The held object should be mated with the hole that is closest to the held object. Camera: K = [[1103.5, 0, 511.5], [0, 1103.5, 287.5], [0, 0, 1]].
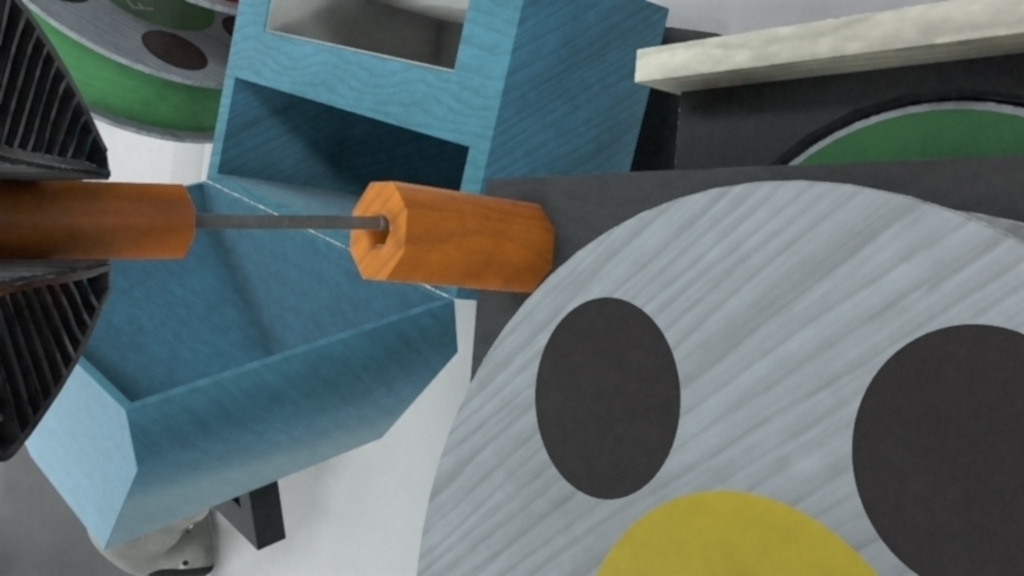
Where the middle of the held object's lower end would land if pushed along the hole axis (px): [391, 223]

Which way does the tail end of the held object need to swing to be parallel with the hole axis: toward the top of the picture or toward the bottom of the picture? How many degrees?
5.5° up

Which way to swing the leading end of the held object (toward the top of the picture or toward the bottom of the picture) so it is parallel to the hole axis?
Down
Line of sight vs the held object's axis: 55.0°

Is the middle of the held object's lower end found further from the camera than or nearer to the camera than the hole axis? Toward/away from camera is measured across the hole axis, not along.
Nearer

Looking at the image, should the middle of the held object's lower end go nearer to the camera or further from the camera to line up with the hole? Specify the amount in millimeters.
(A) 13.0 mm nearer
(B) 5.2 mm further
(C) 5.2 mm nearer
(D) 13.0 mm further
B
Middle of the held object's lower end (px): [387, 222]

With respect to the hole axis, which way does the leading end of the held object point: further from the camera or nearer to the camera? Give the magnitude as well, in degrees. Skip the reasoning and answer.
0.9° further
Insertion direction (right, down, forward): [0.75, 0.07, 0.66]
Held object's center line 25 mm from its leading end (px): [287, 222]
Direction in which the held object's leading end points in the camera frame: [0.75, -0.03, 0.66]

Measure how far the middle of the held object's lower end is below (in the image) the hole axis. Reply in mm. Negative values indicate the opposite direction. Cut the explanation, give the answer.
-2.0

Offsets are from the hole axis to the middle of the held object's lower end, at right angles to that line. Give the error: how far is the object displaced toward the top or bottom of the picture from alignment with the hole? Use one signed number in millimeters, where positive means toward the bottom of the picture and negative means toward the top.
-2.0 mm
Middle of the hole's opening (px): [377, 230]
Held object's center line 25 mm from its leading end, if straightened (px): [287, 210]
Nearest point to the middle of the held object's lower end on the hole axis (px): [373, 230]
